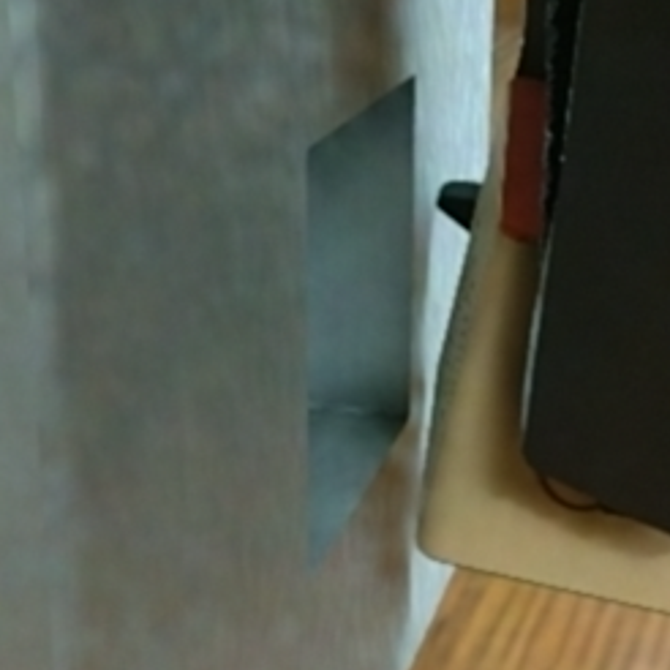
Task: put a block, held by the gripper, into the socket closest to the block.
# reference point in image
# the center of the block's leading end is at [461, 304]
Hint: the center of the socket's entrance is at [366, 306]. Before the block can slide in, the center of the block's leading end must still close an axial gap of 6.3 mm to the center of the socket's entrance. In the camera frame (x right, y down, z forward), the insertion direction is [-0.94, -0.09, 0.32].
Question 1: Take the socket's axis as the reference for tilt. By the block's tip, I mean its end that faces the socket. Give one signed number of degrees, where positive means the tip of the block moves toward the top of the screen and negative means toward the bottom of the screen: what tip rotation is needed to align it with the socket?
-7
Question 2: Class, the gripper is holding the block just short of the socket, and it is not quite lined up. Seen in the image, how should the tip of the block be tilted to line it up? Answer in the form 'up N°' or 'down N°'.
down 7°
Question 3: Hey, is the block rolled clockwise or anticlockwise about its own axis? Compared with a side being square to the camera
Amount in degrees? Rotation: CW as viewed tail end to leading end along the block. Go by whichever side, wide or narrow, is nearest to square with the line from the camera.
30 degrees anticlockwise
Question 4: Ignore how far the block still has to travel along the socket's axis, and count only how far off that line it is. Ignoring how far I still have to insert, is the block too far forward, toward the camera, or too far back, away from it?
It's too far back.
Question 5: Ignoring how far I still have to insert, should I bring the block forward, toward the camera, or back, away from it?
I should bring it forward.
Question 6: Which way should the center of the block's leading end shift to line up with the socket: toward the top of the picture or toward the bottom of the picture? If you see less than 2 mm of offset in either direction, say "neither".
neither
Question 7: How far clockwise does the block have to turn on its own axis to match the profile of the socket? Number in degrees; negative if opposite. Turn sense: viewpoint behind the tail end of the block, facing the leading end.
11
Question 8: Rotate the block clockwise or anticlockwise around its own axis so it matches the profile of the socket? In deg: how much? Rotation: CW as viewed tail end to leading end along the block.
11 degrees clockwise
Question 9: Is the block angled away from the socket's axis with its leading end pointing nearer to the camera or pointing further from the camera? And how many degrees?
14 degrees nearer
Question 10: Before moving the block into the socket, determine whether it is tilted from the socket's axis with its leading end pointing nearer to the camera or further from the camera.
nearer
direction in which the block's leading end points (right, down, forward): [-0.97, -0.21, 0.09]
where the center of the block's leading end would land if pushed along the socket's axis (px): [386, 298]
